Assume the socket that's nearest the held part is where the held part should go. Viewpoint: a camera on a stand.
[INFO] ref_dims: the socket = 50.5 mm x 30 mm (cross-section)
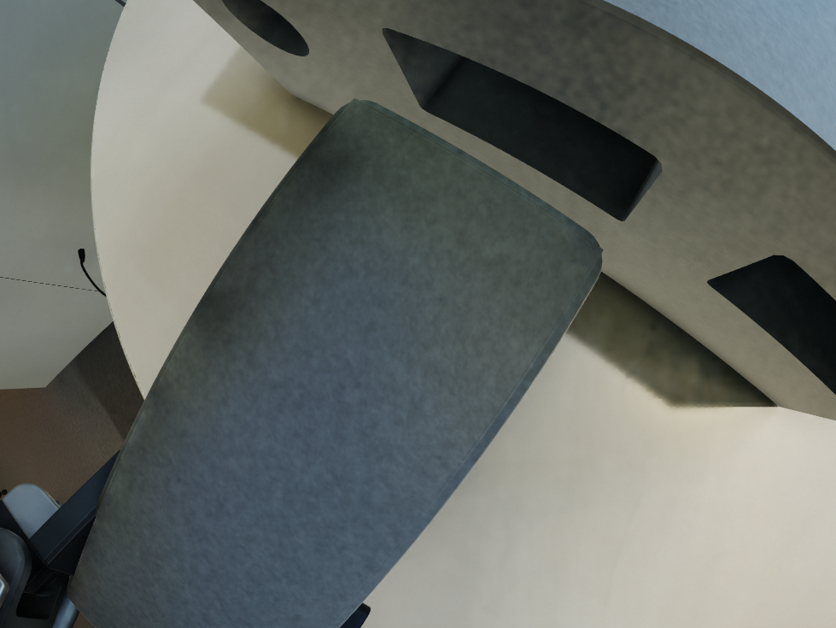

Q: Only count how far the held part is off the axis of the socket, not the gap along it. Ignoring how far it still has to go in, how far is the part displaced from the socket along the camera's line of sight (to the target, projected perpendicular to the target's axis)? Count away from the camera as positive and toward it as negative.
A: +6.0 mm
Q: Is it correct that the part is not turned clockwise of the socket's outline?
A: No
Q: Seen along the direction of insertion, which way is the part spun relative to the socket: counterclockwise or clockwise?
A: It's spun clockwise.
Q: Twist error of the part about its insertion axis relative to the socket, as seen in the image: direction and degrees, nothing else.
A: clockwise 8.7°
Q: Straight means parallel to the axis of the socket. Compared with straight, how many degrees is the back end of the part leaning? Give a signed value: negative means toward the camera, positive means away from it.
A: -7.2°
